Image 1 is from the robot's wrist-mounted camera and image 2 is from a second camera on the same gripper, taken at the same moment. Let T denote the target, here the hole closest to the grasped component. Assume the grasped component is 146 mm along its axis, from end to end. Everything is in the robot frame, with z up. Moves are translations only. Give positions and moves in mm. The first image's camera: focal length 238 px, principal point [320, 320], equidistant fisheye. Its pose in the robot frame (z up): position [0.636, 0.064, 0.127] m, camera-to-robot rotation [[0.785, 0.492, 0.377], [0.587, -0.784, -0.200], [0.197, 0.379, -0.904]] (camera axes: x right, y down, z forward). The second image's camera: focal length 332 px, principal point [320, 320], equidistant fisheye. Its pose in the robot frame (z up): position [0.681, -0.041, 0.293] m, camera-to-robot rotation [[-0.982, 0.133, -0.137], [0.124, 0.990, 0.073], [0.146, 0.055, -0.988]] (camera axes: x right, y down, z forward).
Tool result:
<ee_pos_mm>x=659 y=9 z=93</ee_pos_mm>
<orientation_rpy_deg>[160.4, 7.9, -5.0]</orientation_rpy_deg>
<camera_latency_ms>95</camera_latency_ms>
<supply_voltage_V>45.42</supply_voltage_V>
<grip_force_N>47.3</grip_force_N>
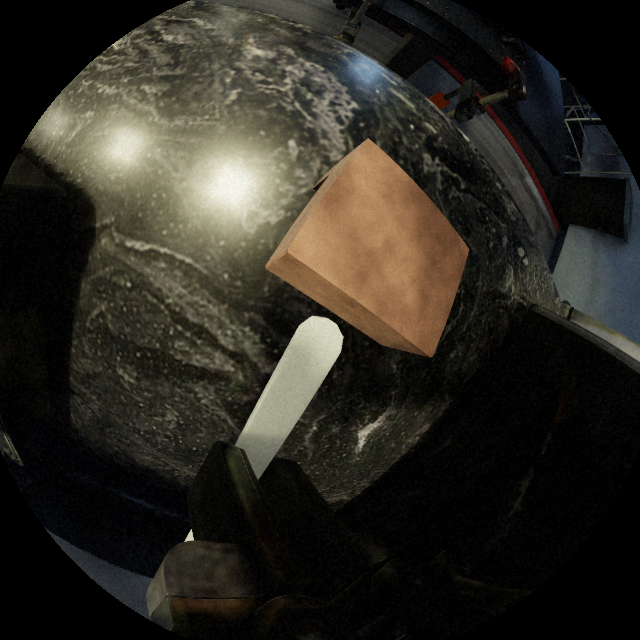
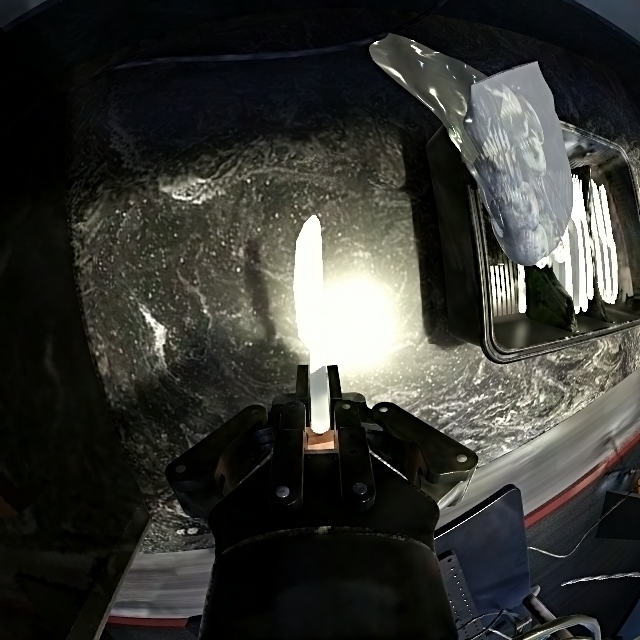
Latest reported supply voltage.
45.42 V
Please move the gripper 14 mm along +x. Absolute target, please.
x=673 y=9 z=93
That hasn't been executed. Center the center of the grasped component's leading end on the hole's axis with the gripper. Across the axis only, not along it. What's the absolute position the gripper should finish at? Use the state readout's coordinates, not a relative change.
x=664 y=8 z=89
